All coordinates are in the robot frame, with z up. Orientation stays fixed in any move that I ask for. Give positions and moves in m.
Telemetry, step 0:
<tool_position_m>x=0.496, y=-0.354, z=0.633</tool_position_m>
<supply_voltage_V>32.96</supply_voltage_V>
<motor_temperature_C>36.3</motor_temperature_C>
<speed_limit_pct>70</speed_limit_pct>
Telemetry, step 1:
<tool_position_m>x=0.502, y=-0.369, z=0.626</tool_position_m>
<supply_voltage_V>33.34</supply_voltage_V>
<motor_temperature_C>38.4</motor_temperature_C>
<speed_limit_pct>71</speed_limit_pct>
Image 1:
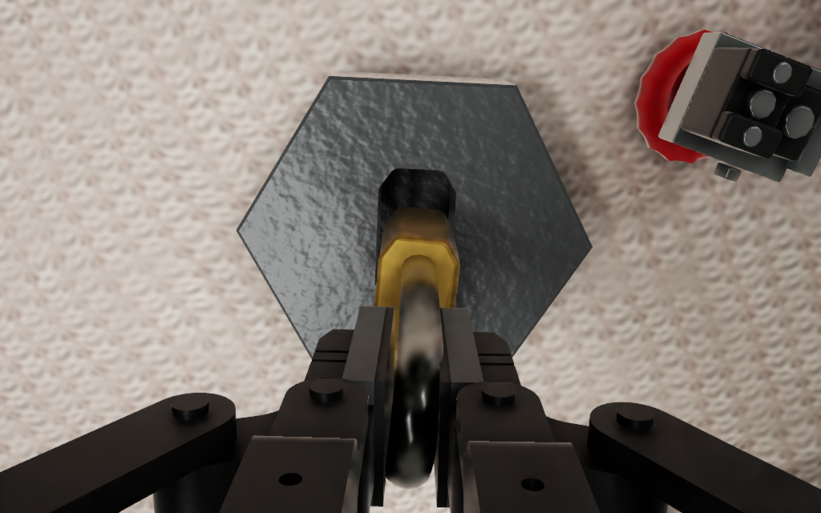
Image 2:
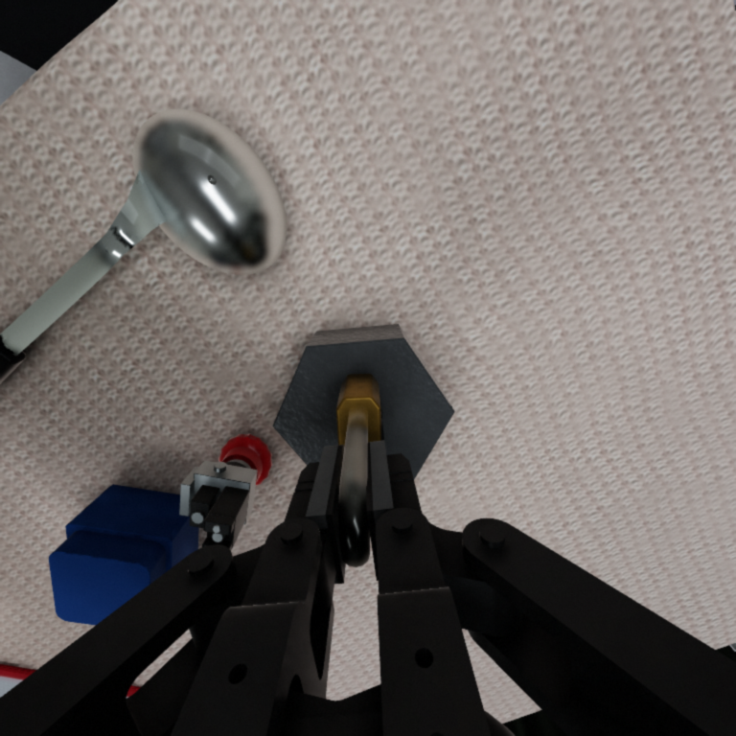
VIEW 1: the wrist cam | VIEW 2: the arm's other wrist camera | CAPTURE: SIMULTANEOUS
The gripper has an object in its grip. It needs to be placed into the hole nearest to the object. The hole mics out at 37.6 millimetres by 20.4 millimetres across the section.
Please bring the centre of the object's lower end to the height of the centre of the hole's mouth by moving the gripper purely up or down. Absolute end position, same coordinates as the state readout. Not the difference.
x=0.502, y=-0.369, z=0.624
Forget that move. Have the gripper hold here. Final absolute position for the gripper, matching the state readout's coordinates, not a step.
x=0.502, y=-0.369, z=0.626
